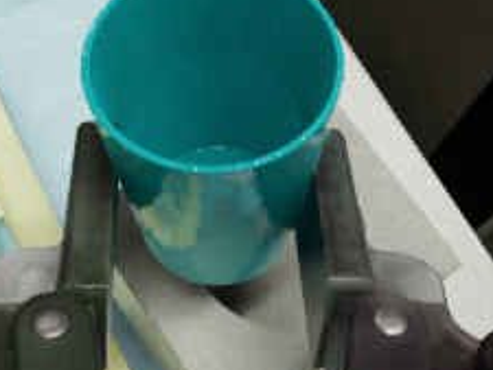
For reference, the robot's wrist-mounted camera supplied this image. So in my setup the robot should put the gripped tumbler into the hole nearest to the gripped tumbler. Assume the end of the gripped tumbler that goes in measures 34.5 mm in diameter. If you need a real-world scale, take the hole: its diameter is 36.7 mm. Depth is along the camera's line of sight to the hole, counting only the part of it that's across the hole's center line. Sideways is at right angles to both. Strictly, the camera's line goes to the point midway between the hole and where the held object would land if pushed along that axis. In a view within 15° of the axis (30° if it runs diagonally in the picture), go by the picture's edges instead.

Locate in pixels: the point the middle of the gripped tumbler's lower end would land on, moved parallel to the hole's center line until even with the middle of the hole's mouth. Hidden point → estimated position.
[216, 222]
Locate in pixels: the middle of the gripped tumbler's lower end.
[218, 214]
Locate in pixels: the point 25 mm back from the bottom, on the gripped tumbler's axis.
[216, 150]
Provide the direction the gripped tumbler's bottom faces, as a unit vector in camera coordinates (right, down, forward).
[-0.02, 0.56, 0.83]
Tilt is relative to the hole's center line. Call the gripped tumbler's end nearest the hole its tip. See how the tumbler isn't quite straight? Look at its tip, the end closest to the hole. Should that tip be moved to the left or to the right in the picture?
Left
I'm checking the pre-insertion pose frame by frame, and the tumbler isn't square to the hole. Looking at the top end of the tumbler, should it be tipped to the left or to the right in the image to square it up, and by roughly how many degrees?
To the right, about 9°
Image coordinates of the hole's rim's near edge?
[245, 319]
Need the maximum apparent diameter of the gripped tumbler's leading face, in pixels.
155
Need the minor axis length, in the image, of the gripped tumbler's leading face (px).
139
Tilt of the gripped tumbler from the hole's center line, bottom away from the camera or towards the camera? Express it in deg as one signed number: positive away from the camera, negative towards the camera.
-7
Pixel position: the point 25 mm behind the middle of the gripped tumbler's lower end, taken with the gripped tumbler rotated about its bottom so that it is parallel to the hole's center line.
[231, 172]
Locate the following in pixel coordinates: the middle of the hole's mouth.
[278, 235]
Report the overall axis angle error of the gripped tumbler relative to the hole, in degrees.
12
